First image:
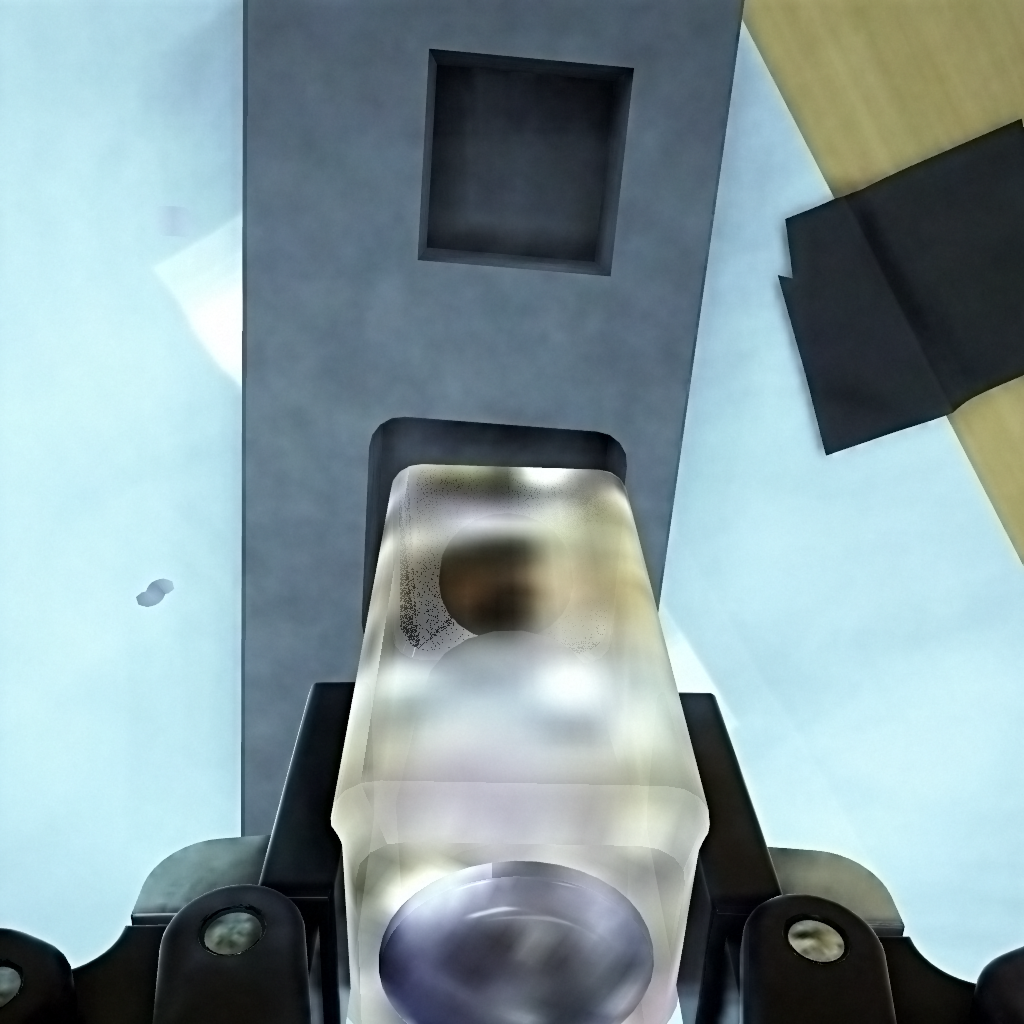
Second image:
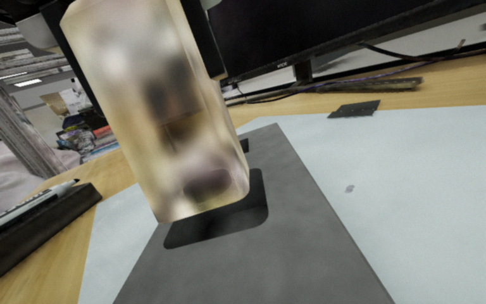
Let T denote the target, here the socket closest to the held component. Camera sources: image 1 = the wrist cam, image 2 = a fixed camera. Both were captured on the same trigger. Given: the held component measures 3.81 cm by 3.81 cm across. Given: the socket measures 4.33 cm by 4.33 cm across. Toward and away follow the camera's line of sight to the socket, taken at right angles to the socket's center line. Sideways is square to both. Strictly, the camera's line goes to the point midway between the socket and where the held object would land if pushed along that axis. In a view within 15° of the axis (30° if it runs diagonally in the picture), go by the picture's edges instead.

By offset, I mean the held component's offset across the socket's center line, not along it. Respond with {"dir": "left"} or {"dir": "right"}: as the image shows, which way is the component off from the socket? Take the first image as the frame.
{"dir": "right"}
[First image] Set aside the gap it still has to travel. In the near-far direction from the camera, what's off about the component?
It's too far from the camera.
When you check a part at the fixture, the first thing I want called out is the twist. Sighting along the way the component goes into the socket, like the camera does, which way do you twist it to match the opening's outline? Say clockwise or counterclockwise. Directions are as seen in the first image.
clockwise
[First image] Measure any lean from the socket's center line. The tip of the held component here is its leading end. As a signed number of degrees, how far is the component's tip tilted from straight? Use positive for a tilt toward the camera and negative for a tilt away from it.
+10°
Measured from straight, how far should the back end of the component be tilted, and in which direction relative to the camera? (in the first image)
10°, toward the camera
